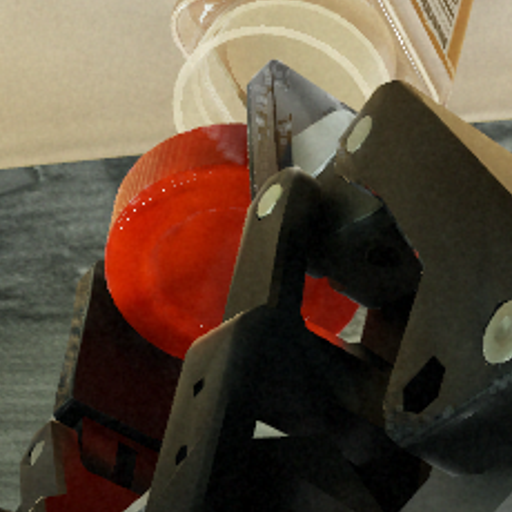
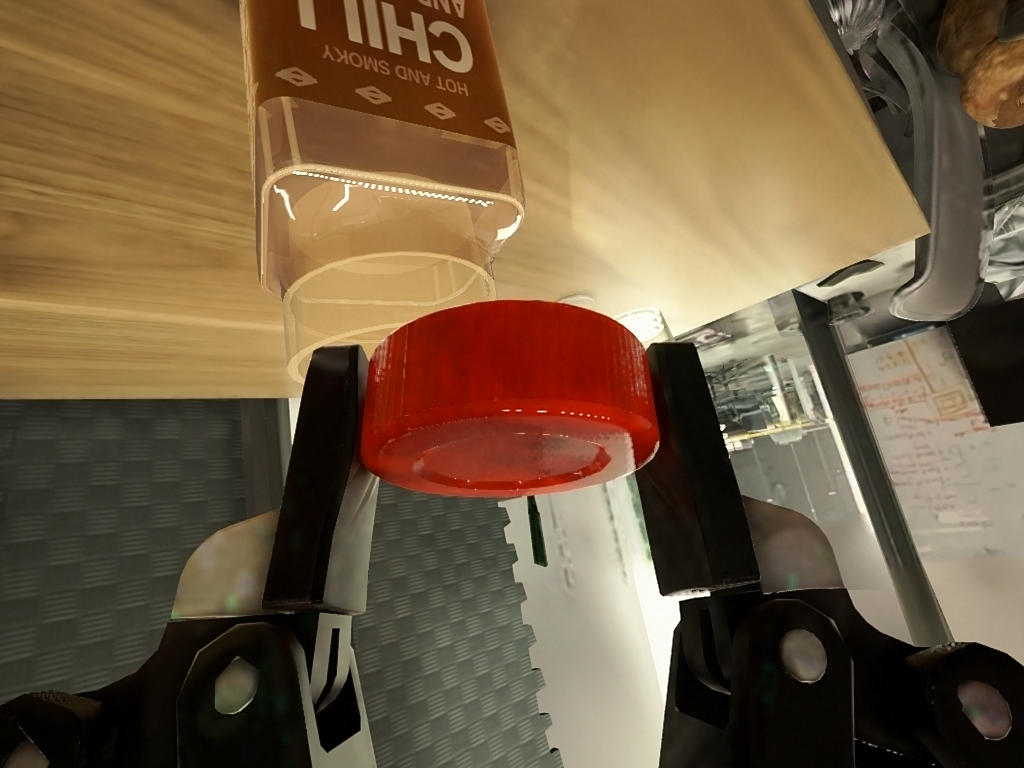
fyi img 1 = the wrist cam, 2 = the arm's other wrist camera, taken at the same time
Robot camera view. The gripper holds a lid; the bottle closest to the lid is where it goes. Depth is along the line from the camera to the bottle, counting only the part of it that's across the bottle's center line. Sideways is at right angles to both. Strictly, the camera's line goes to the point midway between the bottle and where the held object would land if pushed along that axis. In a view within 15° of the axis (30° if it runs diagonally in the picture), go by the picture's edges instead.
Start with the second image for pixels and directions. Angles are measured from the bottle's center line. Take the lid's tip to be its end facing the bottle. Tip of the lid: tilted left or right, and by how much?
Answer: Right by 9°
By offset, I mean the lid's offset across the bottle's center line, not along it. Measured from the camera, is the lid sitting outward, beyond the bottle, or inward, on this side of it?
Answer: Inward
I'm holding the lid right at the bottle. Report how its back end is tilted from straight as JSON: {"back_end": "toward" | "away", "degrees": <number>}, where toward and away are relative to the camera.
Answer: {"back_end": "toward", "degrees": 12}
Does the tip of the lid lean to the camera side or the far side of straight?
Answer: It leans to the far side, by 12°.
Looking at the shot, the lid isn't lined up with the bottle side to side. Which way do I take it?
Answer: Left
